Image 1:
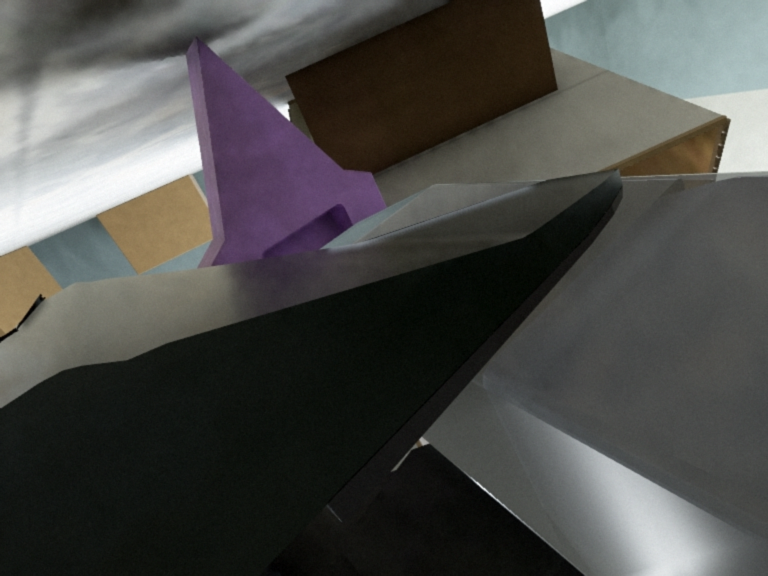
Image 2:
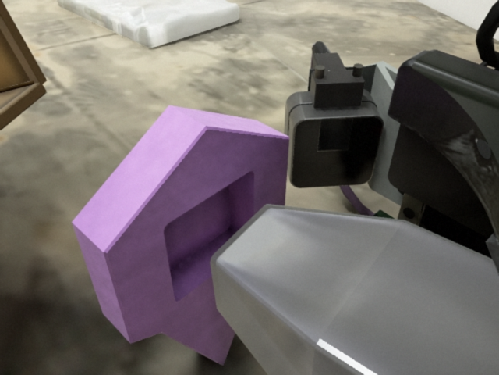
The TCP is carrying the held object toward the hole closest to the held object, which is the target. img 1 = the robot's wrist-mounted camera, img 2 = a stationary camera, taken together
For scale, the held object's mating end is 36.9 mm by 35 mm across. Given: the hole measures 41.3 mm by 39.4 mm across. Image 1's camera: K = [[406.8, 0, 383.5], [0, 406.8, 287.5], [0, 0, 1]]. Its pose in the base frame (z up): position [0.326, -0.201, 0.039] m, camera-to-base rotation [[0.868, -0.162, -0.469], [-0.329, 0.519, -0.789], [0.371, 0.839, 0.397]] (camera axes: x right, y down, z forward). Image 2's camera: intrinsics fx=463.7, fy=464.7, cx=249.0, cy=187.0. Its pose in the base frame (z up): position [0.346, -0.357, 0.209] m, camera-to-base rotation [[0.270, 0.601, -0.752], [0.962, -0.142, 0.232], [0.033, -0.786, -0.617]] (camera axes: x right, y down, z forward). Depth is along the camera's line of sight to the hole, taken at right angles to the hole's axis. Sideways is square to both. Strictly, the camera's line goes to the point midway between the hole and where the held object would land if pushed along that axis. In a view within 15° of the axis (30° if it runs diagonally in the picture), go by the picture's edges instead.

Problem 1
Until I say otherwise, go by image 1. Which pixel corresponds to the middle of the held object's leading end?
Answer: (347, 272)

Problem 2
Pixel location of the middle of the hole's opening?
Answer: (325, 267)

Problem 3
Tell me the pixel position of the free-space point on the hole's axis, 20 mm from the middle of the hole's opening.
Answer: (350, 271)

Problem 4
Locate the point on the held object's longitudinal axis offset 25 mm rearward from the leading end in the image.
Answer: (379, 284)

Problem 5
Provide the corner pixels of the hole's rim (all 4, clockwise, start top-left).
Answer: (259, 253), (341, 201), (379, 278), (309, 333)

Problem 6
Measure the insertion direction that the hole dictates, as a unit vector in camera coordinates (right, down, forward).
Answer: [-0.59, -0.12, 0.80]

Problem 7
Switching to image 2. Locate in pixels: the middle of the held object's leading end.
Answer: (242, 256)

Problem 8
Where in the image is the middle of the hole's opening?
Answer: (214, 236)

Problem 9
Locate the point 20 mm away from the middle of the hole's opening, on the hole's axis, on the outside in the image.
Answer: (254, 266)

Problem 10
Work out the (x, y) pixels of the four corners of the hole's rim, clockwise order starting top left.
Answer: (162, 226), (254, 168), (253, 244), (175, 303)

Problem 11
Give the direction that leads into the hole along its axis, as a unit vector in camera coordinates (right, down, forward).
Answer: [-0.72, -0.45, 0.53]

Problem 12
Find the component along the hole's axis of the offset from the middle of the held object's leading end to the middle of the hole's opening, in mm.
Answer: 15.2

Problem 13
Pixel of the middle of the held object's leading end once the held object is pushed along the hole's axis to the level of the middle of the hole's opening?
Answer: (212, 234)

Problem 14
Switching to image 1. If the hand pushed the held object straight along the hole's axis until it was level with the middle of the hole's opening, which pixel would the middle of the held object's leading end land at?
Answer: (329, 269)

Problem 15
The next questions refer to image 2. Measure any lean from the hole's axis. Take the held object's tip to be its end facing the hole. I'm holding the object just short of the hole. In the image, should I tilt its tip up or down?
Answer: Up

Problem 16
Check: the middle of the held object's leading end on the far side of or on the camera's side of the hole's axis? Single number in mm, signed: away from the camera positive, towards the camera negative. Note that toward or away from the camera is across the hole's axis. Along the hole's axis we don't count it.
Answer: -1.9

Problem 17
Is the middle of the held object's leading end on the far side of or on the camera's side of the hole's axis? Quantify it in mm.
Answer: 1.9 mm to the camera's side

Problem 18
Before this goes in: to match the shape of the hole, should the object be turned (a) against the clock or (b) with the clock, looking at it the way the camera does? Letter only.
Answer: b

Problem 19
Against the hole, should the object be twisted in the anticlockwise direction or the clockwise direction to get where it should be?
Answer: clockwise

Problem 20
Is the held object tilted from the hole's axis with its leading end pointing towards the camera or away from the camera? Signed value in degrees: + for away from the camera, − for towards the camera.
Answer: -3

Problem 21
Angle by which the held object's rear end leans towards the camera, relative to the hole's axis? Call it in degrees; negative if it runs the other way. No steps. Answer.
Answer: -3

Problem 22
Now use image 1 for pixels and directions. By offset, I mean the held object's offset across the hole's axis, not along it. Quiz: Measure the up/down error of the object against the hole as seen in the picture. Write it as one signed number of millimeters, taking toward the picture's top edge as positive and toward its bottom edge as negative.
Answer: -0.7 mm

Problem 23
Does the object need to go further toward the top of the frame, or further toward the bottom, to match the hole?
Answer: Further toward the top
